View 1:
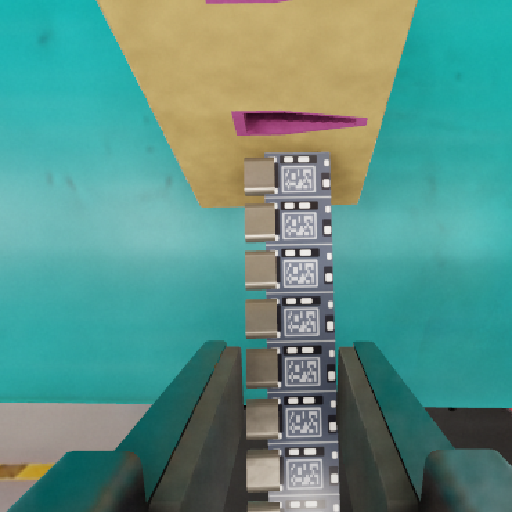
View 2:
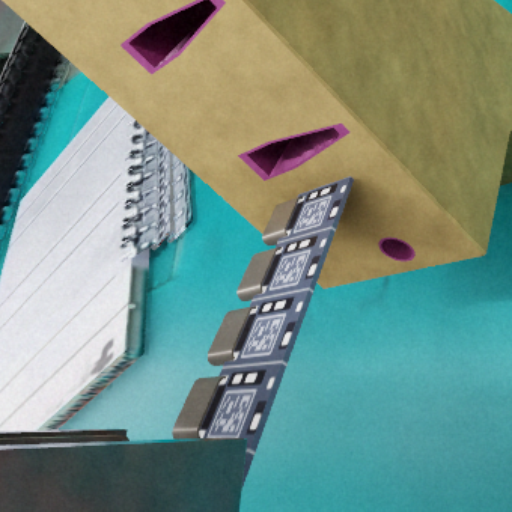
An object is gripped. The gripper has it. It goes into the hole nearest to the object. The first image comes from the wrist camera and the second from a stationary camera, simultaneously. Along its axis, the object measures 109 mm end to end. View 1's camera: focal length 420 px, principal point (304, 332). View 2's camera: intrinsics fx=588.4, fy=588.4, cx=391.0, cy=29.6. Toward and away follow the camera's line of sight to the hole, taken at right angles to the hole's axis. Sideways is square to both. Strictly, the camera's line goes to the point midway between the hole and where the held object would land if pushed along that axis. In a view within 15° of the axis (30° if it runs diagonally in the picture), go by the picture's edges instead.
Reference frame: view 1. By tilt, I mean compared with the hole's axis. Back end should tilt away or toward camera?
toward

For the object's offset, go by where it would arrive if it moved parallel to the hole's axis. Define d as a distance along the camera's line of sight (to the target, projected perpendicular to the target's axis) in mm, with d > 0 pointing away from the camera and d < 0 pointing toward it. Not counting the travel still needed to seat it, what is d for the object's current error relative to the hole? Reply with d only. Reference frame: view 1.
10

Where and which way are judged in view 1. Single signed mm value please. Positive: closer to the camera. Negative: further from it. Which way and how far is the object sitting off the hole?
-10

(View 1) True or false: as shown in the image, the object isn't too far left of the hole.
False

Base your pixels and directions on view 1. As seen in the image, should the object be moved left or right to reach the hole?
Right
